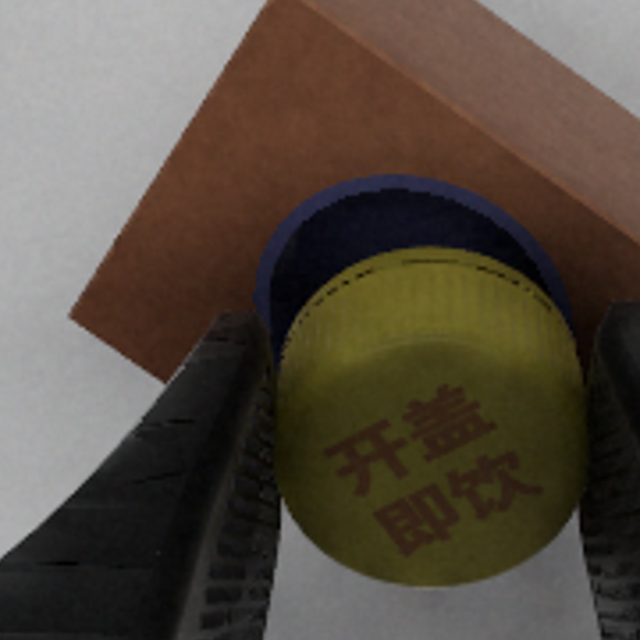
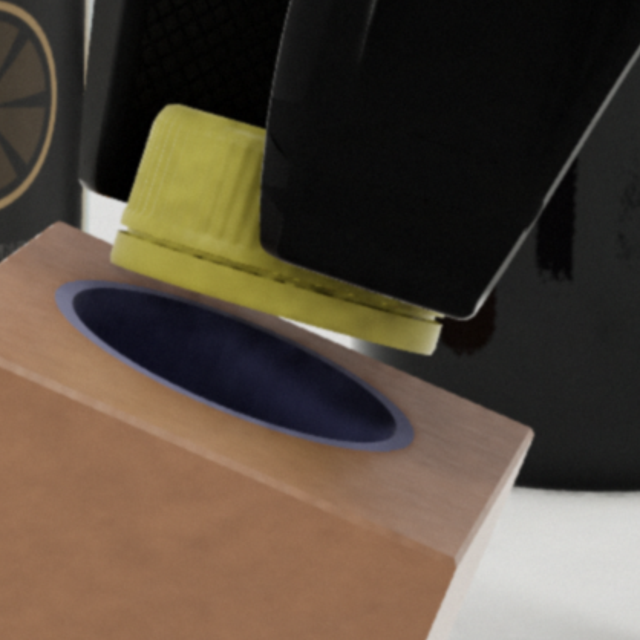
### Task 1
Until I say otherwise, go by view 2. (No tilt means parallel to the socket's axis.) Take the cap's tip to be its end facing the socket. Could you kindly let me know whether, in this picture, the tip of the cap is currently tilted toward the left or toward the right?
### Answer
The tip is tilted toward the right.
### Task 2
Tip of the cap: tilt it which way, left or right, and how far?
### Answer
6.2° to the left
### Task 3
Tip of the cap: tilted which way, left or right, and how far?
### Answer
6.2° to the right
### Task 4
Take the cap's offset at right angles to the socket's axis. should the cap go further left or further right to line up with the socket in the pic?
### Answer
further left
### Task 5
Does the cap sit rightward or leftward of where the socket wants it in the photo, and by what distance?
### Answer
Rightward, 1.1 mm
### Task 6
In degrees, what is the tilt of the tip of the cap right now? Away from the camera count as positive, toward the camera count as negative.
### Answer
-11.2°
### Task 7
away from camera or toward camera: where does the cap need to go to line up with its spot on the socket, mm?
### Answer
toward camera, 4.2 mm
